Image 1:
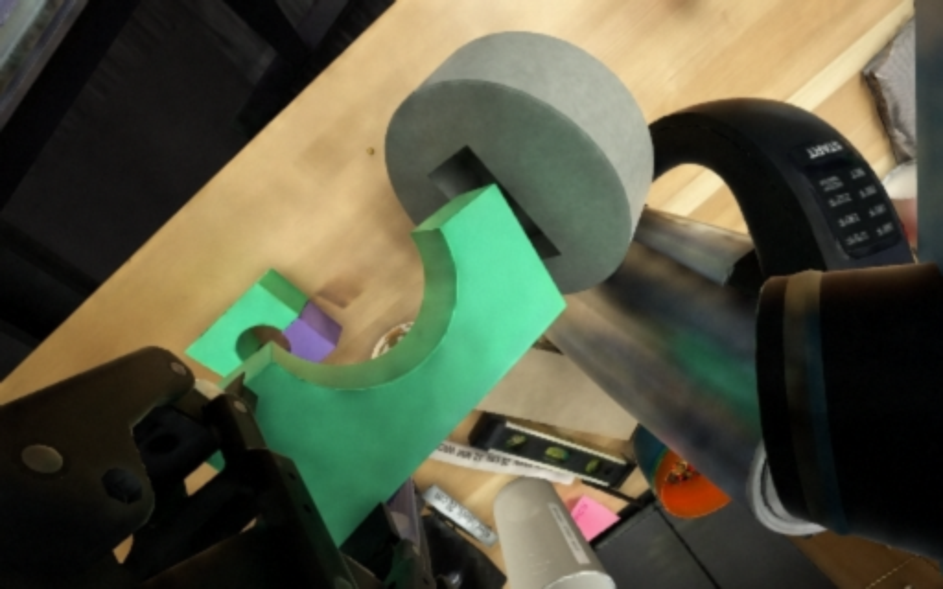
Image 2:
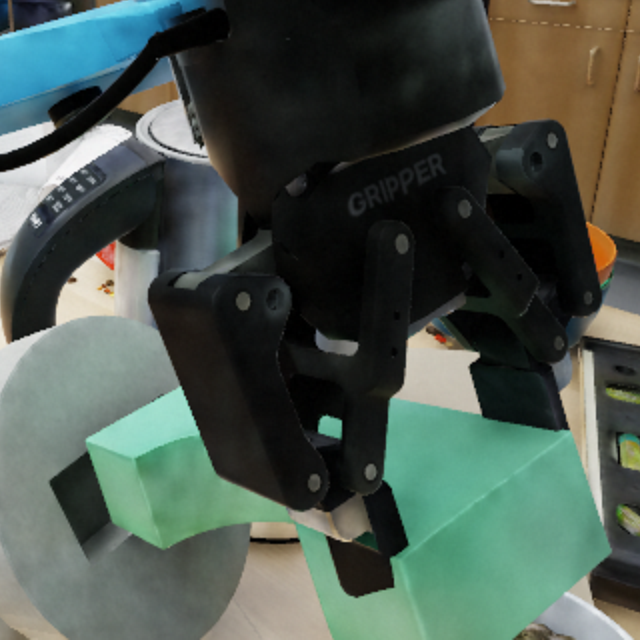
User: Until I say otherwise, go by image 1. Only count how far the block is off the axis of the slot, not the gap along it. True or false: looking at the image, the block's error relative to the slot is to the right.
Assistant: True
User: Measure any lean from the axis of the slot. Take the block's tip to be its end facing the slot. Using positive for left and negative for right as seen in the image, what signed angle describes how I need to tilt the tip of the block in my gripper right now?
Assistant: 15°
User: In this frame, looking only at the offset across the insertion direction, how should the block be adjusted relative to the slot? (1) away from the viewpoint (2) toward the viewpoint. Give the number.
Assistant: 2
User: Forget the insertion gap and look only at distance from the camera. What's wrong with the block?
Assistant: Too far from the camera.
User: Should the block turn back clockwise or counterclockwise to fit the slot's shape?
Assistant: counterclockwise
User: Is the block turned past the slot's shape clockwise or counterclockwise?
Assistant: clockwise
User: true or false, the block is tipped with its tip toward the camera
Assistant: true
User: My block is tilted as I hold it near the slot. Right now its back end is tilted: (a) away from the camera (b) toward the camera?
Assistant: a
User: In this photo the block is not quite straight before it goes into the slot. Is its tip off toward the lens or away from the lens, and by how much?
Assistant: Toward the lens, 6°
